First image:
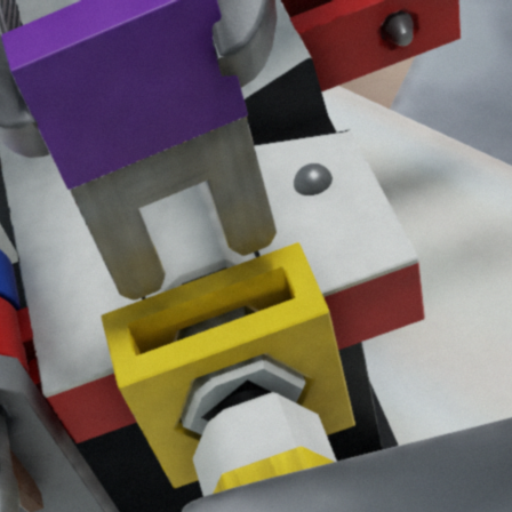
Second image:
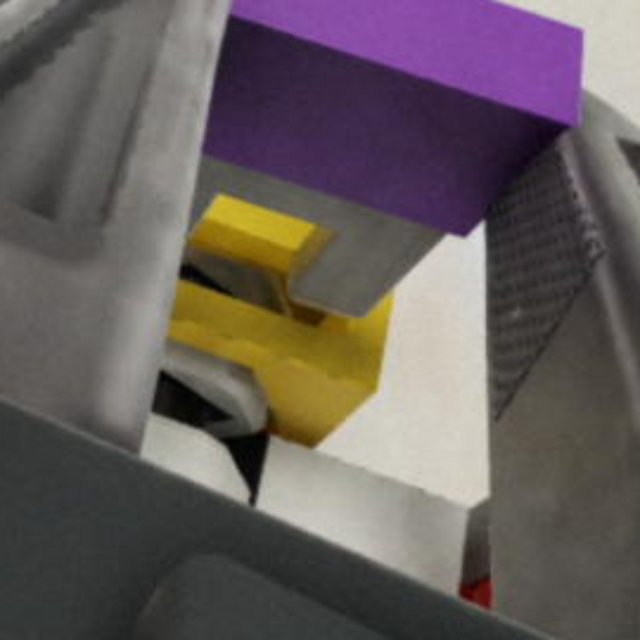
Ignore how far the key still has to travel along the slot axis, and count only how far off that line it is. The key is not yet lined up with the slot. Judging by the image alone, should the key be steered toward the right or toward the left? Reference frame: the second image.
Toward the right

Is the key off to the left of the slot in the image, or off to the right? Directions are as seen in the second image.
It's off to the left.

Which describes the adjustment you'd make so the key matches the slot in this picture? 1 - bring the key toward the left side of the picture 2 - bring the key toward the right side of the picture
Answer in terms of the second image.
2

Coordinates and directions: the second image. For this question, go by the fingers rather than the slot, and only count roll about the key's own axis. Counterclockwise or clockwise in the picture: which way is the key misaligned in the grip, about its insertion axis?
counterclockwise

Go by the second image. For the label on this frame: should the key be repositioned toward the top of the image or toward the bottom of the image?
Top

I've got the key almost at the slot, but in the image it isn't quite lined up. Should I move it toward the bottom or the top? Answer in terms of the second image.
top

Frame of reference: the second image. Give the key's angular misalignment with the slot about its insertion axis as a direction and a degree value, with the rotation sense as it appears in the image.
anticlockwise 2 deg

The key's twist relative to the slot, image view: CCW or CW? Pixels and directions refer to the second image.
CCW
